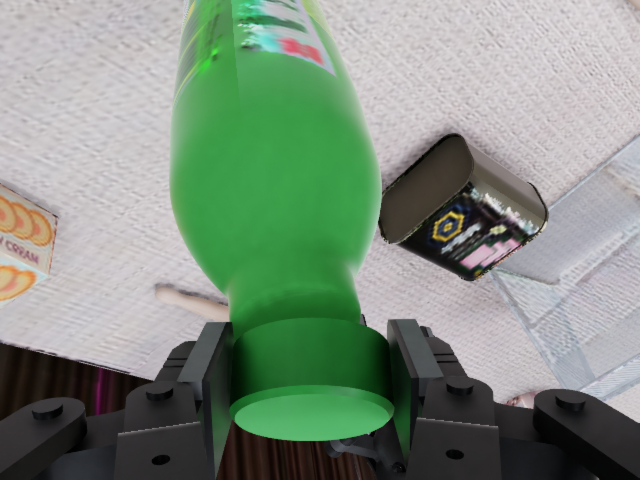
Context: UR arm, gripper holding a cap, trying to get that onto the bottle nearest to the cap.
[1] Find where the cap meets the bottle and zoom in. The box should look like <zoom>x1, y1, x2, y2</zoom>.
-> <zoom>190, 230, 430, 470</zoom>
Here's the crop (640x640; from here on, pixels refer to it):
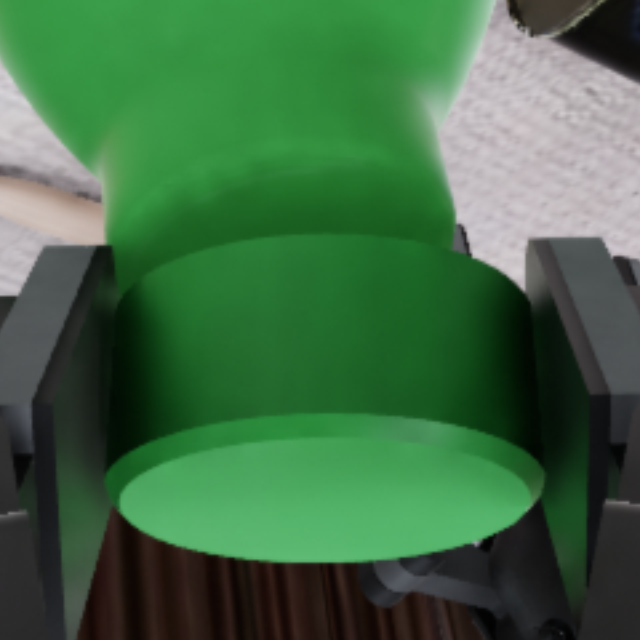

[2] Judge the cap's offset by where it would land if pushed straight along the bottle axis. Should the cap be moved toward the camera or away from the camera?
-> toward the camera

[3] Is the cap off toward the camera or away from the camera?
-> away from the camera

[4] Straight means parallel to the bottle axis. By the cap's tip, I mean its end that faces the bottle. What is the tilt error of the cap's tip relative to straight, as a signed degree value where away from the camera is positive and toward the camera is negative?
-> -8°

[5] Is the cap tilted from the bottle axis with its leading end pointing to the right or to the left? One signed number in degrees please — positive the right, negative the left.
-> 8

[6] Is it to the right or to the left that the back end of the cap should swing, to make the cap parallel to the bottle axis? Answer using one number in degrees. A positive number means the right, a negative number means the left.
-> 8
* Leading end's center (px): (323,325)
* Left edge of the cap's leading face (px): (117,331)
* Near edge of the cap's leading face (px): (307,233)
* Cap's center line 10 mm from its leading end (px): (324,426)
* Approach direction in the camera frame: [-0.14, -0.74, 0.66]
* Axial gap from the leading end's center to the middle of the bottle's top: 4 mm
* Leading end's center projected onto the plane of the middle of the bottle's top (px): (317,286)
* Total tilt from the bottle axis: 11°
